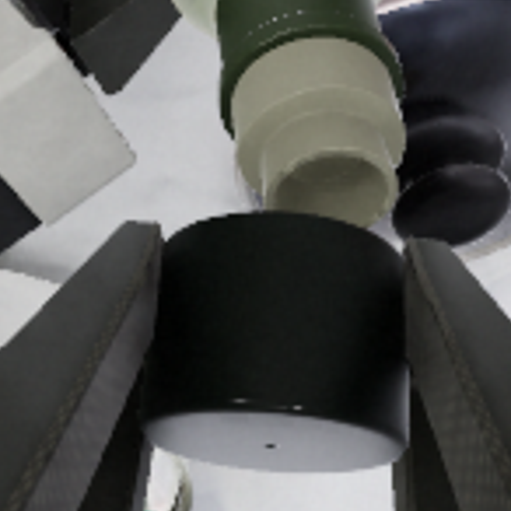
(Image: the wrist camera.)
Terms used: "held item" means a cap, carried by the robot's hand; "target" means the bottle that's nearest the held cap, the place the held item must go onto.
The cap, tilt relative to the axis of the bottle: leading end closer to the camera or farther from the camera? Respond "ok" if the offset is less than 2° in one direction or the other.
closer
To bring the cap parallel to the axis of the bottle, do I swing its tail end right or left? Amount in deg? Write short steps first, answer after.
Leading end at (282, 266)
20 mm back along its center line: (272, 428)
If it were straight, that would be at (305, 411)
The difference has a component of 38.4 px left
At about 9.04 px/mm, that's 38.4 / 9.04 = 4.2 mm
Its tail end leans asin(4.2 / 20) = 12° that way, so its leading end points right
Answer: 12° right
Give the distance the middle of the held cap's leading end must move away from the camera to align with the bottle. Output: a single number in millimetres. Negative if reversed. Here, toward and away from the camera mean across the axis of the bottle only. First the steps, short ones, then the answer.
Leading end at (282, 266), bottle at (331, 198)
Gap along the axis ≈ 15.4 mm
Pushed straight on, it lands at (268, 177)
Its miss has a component of 32.5 px closer to the camera
Scale that way ≈ 4.96 px/mm
Offset = 32.5 / 4.96 = 6.6 mm
Answer: +6.6
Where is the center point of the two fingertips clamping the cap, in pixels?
(281, 269)
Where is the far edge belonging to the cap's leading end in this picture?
(300, 312)
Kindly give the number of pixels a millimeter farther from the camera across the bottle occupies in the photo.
4.8
